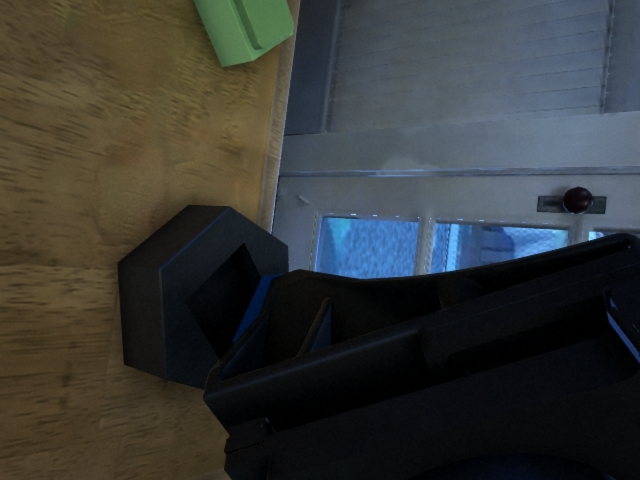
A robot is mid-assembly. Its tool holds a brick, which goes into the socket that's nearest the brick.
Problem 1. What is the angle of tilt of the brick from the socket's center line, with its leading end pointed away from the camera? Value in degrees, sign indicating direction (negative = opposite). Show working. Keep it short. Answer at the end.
If it were straight, the brick would be seen about 49° from end-on
It's seen about 57° from end-on
Its tail end leans 57 - 49 = 8° further from the camera, so its leading end points nearer to the camera
Answer: -8
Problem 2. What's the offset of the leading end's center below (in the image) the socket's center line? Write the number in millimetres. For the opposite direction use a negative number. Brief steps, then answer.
Leading end at (267,335), socket at (234,305)
Gap along the axis ≈ 20.8 mm
Pushed straight in, it lands at (229,326)
Its miss has a component of 22.2 px toward the bottom of the picture
Scale that way ≈ 2.51 px/mm
Offset = 22.2 / 2.51 = 8.8 mm
Answer: 8.8
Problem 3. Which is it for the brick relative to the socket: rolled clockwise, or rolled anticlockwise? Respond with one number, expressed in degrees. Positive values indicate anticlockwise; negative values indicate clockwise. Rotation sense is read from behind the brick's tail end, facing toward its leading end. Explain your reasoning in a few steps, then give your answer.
Across its leading end, its midline runs from (253,370) to (280,304)
Matched to the socket, that would run from (251,367) to (282,307)
So it's rolled about 5° anticlockwise
Answer: 5
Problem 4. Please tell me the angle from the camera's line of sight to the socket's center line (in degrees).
45
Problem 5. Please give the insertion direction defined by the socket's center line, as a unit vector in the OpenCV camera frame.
[-0.80, -0.06, 0.60]
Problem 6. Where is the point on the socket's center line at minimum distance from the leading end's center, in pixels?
(272,312)
